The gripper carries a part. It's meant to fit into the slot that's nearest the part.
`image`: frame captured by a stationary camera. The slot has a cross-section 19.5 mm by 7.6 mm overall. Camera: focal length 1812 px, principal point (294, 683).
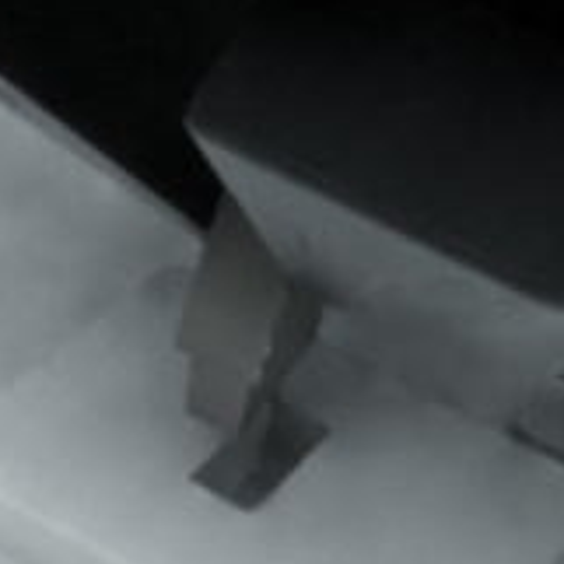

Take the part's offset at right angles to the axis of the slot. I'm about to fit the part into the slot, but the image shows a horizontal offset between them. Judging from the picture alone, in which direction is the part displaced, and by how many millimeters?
Left, 3.5 mm.
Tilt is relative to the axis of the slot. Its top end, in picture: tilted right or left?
left
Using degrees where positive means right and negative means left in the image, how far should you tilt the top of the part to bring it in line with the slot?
3.9°
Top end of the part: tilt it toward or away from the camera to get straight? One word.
away
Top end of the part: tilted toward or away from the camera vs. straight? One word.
toward
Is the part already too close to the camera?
No
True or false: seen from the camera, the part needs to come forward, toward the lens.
True
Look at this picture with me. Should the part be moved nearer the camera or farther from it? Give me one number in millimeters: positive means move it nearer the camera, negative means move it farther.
+5.3 mm
